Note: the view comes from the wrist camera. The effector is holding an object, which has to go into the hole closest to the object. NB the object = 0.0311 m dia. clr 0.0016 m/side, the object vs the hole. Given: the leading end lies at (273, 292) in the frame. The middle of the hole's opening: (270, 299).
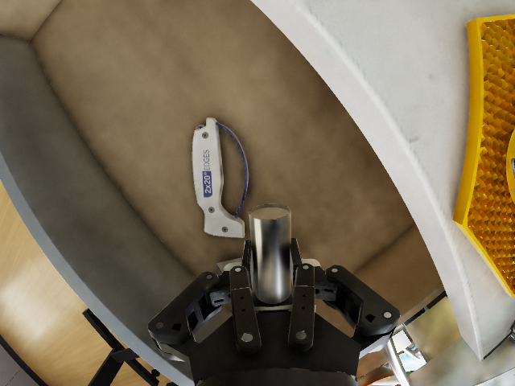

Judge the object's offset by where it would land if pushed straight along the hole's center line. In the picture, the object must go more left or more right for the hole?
More left
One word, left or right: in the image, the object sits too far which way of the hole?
right
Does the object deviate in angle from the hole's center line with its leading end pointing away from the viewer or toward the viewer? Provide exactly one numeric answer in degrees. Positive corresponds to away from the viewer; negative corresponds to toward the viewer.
5
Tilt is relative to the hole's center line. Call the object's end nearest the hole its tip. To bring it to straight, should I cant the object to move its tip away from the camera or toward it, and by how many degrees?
Tip toward the camera, 5°
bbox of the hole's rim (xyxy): [251, 288, 289, 311]
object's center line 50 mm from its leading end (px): (271, 243)
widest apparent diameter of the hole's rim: 39 px
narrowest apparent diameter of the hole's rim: 23 px
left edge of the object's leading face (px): (255, 292)
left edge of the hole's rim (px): (251, 299)
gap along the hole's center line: 6.4 mm
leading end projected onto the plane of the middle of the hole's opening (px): (273, 297)
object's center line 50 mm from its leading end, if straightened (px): (271, 240)
